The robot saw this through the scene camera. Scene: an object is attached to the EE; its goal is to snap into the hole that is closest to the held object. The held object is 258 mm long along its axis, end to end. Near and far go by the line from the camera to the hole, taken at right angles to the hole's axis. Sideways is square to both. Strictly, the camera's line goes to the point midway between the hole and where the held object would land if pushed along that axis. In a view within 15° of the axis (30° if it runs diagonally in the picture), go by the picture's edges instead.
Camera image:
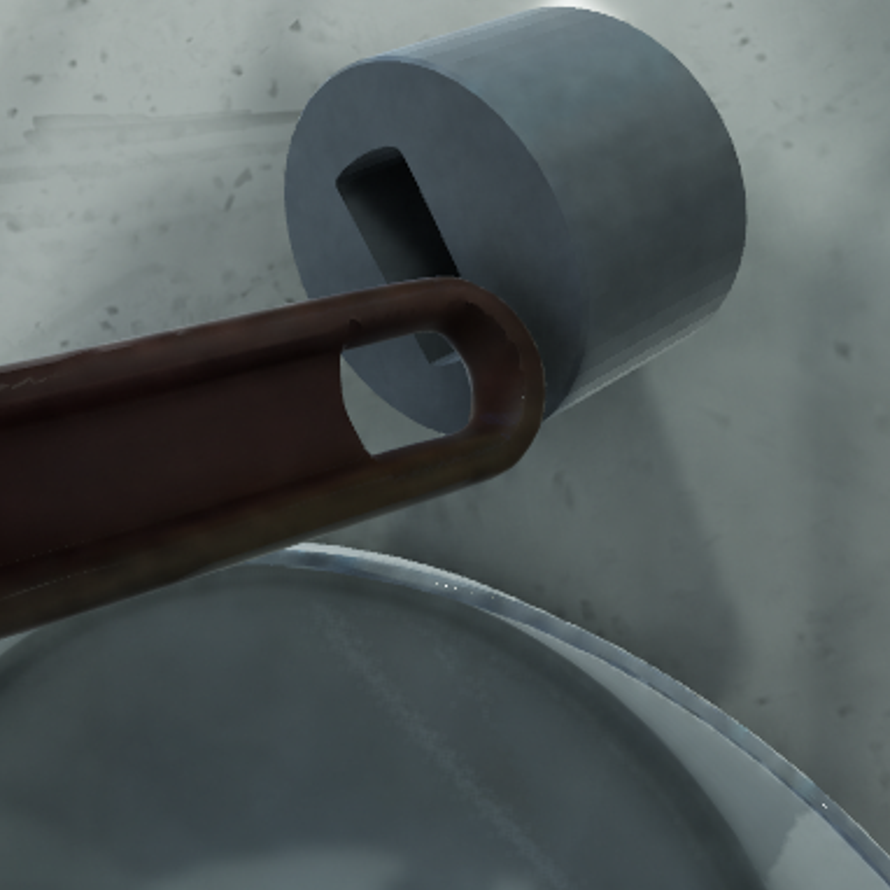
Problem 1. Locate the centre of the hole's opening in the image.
[412, 254]
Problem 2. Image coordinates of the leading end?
[523, 358]
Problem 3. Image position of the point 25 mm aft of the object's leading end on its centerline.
[323, 408]
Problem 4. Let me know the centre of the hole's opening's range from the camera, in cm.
13.0 cm
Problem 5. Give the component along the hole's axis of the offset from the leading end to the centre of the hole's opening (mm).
3.1
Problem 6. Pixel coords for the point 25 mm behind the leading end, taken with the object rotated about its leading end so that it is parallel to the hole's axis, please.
[342, 455]
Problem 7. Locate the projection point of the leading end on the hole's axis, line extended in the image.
[393, 262]
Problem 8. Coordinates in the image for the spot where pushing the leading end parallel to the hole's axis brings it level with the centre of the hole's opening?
[543, 348]
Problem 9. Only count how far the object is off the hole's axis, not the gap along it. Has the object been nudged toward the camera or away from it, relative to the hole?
Toward it
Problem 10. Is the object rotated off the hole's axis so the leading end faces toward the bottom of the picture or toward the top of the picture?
Down
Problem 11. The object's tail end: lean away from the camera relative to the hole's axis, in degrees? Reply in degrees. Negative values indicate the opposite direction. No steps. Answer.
0.2
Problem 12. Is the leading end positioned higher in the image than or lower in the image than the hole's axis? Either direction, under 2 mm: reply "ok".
Lower
